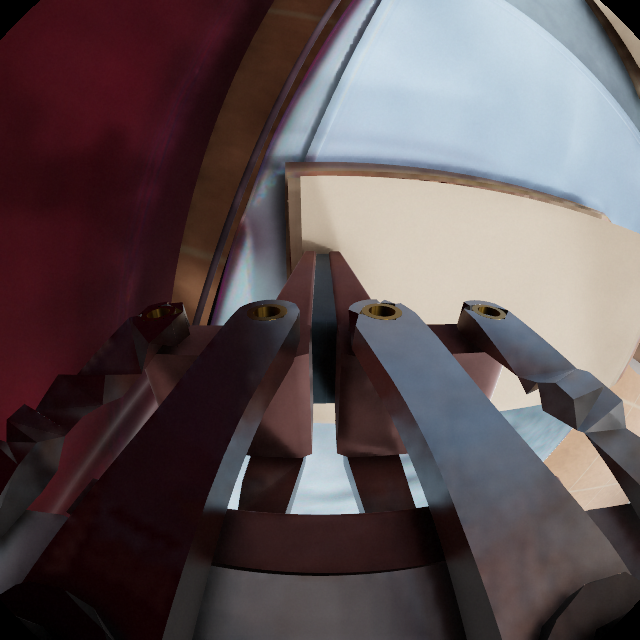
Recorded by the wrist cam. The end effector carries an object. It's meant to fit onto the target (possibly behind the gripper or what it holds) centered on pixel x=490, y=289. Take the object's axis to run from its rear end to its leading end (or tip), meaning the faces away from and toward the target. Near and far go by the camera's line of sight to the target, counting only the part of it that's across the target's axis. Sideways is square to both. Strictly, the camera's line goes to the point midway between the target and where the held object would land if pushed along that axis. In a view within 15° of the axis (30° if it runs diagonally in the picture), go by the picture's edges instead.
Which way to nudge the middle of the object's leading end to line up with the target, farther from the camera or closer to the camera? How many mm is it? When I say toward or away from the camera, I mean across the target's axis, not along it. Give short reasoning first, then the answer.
Leading end at x=549, y=325, target at x=490, y=289
Gap along the axis ≈ 39.7 mm
Pushed straight on, it lands at x=510, y=302
Its miss has a component of 23.6 px farther from the camera
Scale that way ≈ 1.22 px/mm
Offset = 23.6 / 1.22 = 19.3 mm
=> 19.3 mm closer
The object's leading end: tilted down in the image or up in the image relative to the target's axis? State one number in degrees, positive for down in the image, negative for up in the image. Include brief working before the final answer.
Leading end at x=549, y=325
10 mm back along its center line: x=559, y=335
If it were straight, that would be at x=560, y=333
The difference has a component of 2.6 px down in the image
At about 1.96 px/mm, that's 2.6 / 1.96 = 1.3 mm
Its rear end leans asin(1.3 / 10) = 7° that way, so its leading end points up in the image
=> -7
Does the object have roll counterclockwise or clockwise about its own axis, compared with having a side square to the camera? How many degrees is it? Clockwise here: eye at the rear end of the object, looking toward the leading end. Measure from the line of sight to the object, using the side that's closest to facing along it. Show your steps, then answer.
Across its leading end, its midline runs from x=513, y=408 to x=578, y=214
Square to the camera, that would run from x=480, y=404 to x=606, y=236
So it's rolled about 28° counterclockwise
=> 28 degrees counterclockwise
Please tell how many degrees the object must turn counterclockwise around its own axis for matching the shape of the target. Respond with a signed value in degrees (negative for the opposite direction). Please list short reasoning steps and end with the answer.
Across its leading end, its midline runs from x=513, y=408 to x=578, y=214
Matched to the target, that would run from x=514, y=407 to x=576, y=213
So it's rolled about 1° clockwise
=> 1
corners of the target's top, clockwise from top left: x=292, y=180, x=608, y=217, x=580, y=360, x=303, y=384
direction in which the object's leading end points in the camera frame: [0.02, -0.48, 0.87]
